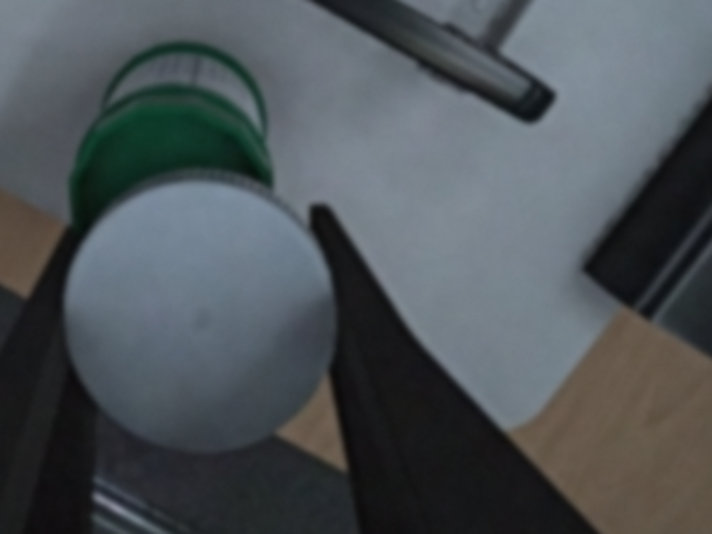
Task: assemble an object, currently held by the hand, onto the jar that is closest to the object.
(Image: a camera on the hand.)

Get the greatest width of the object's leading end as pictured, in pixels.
259 px
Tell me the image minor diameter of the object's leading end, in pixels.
251 px
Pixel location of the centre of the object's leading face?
x=200, y=296
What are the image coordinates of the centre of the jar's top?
x=170, y=203
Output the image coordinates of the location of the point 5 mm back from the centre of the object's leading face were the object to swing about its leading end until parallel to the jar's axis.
x=199, y=313
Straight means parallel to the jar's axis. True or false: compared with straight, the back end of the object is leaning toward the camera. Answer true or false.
true
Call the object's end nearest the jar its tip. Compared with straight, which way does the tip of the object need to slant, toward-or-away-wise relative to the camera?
Toward the camera
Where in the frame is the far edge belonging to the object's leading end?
x=186, y=422
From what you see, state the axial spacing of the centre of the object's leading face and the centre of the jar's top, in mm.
8.5 mm
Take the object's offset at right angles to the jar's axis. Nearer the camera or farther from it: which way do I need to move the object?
Nearer the camera.
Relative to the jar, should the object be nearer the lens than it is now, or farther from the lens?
Nearer
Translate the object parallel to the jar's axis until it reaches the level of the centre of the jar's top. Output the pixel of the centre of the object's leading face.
x=201, y=271
